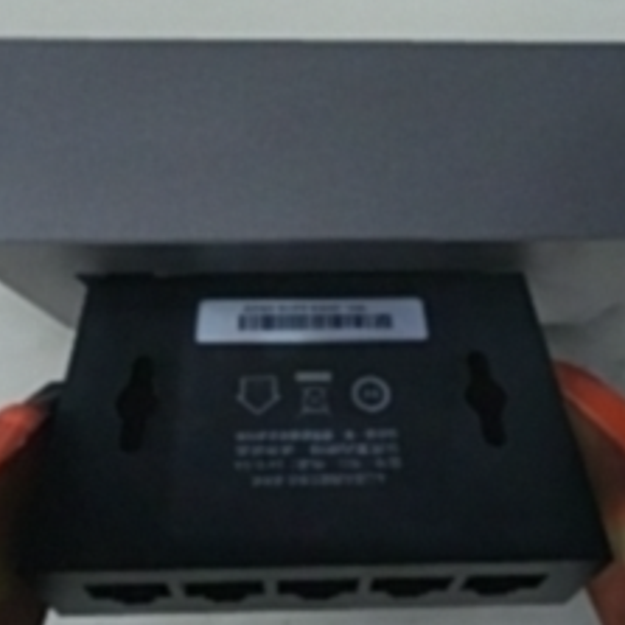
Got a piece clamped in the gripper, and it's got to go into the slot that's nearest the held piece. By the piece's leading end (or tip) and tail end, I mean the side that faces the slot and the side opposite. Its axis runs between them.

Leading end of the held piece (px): [308, 310]
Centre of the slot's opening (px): [294, 288]
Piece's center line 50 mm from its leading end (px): [316, 577]
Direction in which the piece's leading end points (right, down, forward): [-0.03, -0.74, 0.67]
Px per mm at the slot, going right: 4.9
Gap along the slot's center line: 4.9 mm
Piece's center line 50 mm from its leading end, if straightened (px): [313, 585]
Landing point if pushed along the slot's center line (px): [307, 287]
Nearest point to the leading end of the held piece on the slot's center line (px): [294, 311]
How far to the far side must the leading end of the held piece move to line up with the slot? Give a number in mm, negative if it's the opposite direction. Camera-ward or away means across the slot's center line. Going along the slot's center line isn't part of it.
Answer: +0.2
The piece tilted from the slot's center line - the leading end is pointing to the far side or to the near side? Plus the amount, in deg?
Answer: Far side, 23.3°
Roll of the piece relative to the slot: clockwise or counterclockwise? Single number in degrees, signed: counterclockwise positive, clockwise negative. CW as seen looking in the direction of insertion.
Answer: +0.6
